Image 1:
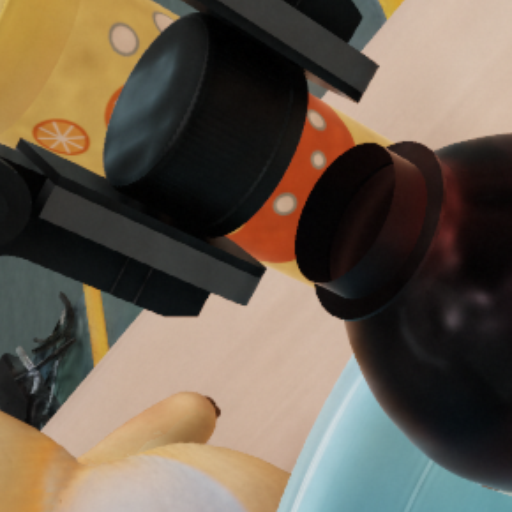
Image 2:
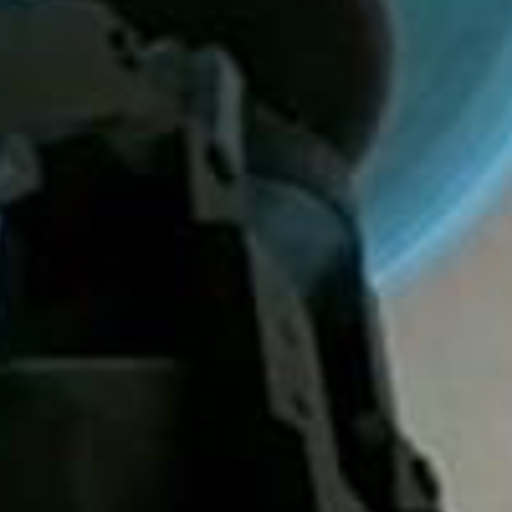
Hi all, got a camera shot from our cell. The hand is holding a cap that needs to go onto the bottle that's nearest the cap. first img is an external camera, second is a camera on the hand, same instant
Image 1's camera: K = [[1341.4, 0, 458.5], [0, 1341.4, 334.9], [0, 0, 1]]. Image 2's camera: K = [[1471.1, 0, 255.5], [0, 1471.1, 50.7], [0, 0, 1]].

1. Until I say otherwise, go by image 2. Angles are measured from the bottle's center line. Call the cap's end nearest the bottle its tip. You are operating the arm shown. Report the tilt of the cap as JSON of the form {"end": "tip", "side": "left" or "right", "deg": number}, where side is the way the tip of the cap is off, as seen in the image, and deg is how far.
{"end": "tip", "side": "left", "deg": 2}
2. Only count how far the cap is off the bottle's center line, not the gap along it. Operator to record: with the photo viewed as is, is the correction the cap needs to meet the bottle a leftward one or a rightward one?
Leftward
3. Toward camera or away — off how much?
2.2 mm toward the camera.
